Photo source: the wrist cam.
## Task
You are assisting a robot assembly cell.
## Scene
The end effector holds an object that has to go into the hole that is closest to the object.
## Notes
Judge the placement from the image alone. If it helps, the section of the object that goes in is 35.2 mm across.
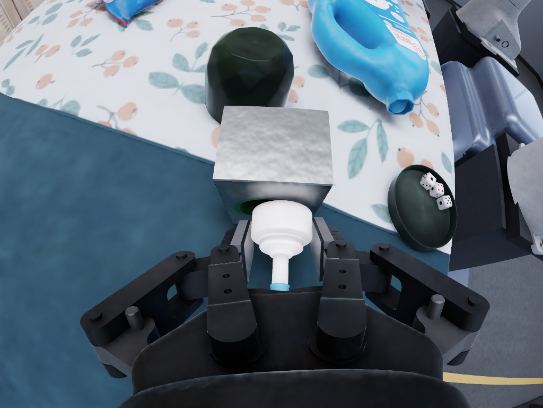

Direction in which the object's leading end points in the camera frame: [0.04, -0.87, 0.50]
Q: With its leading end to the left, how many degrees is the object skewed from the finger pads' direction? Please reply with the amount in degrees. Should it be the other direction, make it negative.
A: -3.6
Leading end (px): (282, 215)
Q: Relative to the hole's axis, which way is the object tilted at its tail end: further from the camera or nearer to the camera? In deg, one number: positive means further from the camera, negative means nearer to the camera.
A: -10.9
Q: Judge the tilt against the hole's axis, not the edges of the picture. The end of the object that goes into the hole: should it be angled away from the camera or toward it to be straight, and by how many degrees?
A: Toward the camera, 10.9°
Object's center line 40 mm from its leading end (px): (280, 282)
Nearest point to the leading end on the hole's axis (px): (268, 217)
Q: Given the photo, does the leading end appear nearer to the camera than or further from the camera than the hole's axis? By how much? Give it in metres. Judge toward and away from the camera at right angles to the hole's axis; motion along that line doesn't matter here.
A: Nearer, 0.005 m
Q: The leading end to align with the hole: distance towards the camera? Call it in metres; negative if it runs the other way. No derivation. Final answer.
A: -0.005
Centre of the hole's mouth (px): (268, 209)
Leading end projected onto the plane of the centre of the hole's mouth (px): (282, 207)
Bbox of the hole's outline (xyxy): [238, 199, 299, 218]
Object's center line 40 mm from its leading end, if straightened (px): (279, 283)
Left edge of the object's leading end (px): (252, 213)
